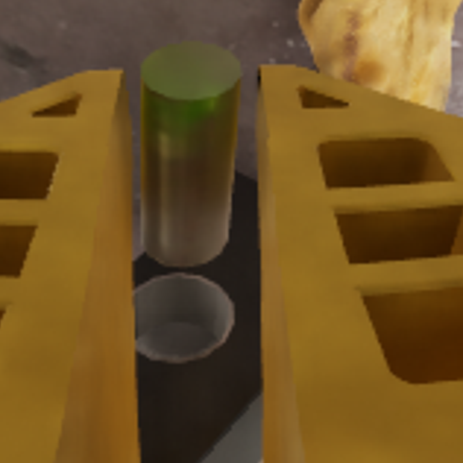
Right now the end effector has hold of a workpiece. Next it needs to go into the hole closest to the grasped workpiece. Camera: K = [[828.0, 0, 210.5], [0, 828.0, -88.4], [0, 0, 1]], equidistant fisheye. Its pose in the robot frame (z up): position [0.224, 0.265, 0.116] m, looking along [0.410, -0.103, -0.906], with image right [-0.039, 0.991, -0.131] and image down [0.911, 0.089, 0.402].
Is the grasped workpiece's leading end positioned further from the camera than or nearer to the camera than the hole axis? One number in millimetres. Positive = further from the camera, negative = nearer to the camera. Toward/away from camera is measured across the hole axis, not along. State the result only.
-4.5
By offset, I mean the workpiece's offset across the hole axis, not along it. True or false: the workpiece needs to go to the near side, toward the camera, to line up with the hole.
False
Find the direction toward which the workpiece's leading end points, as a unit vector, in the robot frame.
[1.00, 0.00, 0.02]
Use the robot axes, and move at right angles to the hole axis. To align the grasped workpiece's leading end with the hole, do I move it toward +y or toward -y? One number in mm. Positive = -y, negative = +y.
1.3
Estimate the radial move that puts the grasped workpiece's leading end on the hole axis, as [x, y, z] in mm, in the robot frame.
[0.0, -1.3, -4.4]
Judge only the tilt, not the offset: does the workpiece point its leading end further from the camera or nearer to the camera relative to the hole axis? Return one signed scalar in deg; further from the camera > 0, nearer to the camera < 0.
-1
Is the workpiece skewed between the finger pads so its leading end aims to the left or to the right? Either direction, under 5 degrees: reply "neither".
neither
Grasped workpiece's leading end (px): (184,235)
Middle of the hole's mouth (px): (177,316)
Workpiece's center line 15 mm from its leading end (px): (186,147)
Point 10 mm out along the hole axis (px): (178,275)
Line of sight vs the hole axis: 38 degrees
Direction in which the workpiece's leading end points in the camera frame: [-0.04, 0.92, 0.39]
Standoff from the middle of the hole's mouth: 23.5 mm
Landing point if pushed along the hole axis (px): (181,339)
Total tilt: 1 degree
